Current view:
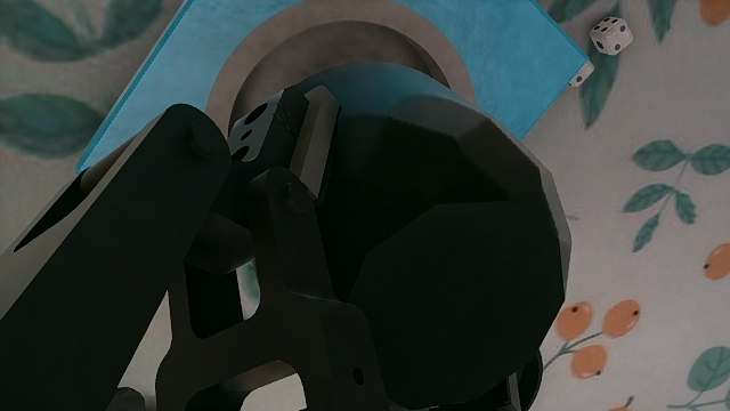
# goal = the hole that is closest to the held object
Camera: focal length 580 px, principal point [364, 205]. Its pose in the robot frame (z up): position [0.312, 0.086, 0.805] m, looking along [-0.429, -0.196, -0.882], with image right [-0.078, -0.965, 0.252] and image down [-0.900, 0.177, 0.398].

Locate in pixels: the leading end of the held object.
[365, 189]

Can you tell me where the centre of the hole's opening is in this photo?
[347, 142]

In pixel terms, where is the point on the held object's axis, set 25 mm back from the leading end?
[391, 224]

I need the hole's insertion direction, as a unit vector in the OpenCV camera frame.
[-0.25, -0.40, 0.88]

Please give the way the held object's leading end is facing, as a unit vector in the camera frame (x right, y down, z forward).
[-0.28, -0.39, 0.88]

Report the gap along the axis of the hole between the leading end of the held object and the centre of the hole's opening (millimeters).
22 mm

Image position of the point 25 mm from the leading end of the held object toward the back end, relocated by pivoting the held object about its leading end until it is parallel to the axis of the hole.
[388, 225]

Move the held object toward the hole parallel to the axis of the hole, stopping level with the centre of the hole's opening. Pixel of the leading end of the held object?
[348, 165]

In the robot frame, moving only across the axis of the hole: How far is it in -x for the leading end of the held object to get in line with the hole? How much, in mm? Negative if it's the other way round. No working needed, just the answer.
-8

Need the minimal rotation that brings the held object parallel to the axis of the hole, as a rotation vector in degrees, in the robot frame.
[-2, 0, 0]

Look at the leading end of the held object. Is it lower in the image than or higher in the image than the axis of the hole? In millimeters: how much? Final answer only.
Lower, 8 mm

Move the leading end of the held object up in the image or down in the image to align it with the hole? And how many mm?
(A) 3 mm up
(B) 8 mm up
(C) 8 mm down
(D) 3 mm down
B

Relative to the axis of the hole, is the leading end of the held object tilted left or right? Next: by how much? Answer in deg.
Left, 1 deg

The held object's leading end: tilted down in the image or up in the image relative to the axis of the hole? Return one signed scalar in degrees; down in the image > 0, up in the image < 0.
+1

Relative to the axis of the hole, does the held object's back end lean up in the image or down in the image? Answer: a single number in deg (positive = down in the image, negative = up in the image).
-1

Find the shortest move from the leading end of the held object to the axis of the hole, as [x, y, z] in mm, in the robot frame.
[7.8, -0.6, 0.0]

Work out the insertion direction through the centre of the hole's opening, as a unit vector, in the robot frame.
[0.00, 0.00, -1.00]
